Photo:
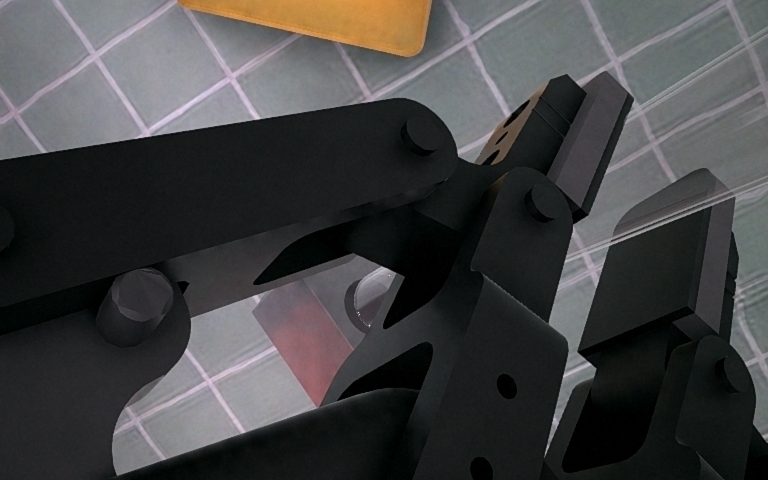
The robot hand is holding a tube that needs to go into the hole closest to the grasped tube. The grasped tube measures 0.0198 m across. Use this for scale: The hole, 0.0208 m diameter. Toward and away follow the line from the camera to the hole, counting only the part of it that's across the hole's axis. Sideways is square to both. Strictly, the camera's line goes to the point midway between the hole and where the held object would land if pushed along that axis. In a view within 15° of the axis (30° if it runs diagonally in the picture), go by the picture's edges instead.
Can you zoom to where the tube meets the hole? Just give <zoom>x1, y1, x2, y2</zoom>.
<zoom>300, 230, 440, 370</zoom>
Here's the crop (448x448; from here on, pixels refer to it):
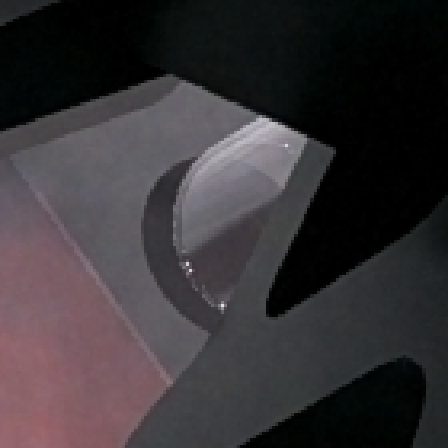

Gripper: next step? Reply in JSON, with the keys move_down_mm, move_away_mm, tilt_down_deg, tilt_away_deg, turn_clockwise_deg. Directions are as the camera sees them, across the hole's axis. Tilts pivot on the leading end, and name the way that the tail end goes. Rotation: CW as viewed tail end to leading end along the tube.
{"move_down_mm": -0.7, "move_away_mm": 1.6, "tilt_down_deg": -4, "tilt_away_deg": 12, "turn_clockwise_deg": 0}

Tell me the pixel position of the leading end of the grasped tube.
(262, 230)

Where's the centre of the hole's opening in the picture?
(230, 246)

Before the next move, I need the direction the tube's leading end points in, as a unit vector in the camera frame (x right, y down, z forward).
[-0.39, 0.28, 0.88]

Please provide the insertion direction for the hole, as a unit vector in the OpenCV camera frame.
[-0.49, 0.44, 0.76]

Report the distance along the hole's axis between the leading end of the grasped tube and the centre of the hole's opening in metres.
0.0082 m

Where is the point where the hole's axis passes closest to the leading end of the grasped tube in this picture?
(268, 217)

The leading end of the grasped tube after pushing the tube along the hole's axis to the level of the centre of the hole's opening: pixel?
(224, 259)
